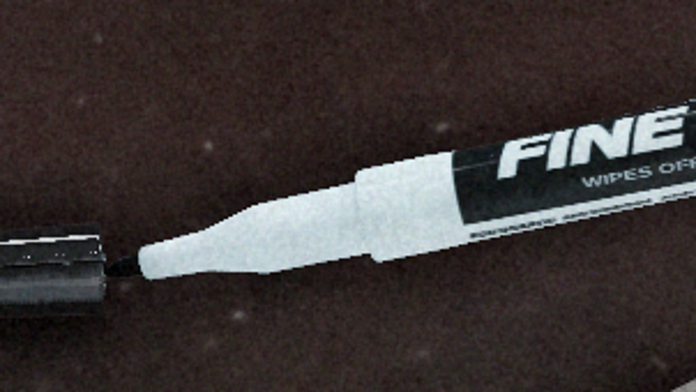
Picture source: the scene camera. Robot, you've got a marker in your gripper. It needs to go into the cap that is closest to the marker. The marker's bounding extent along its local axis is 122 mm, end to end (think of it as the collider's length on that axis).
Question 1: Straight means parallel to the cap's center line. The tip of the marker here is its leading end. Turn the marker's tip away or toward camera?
toward
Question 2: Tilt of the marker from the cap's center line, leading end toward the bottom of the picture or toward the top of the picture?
down
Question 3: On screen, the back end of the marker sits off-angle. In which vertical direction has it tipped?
Up
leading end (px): (104, 272)
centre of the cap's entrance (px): (103, 268)
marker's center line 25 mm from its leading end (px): (299, 230)
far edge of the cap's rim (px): (103, 268)
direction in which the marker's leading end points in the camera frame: [-0.92, 0.19, 0.33]
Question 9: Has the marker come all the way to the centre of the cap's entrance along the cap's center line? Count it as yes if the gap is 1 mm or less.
yes
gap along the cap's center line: 0 mm
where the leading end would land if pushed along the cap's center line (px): (103, 272)
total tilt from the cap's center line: 20°
